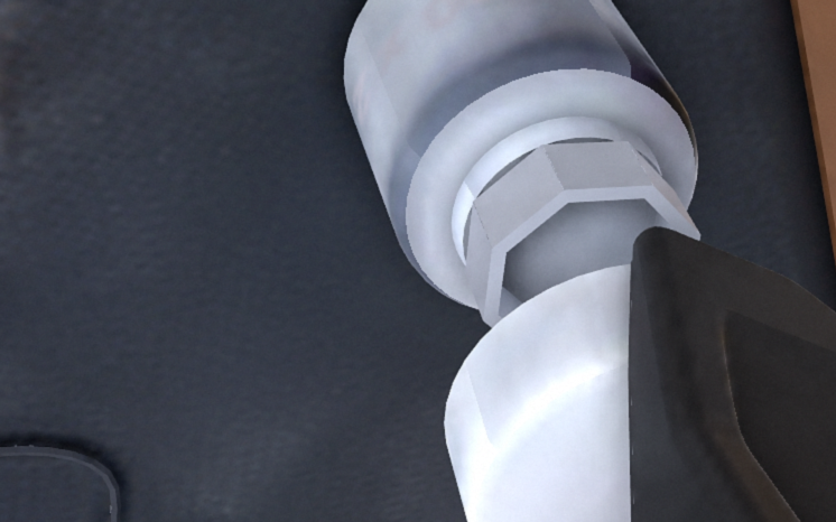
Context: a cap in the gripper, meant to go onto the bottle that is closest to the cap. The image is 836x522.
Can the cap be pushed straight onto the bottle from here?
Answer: Not yet. Tilt the cap's rear end 2° right, pivoting on its leading end. Shift the cap 2.3 mm right and 9.9 mm away from the camera. Then push it straight on.
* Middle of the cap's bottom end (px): (613,387)
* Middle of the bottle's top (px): (591,278)
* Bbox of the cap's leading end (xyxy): [441, 250, 778, 504]
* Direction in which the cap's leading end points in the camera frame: [-0.25, -0.67, 0.70]
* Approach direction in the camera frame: [-0.29, -0.65, 0.70]
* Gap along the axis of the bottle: 23.0 mm
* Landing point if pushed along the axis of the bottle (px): (534,214)
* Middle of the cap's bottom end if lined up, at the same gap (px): (674,448)
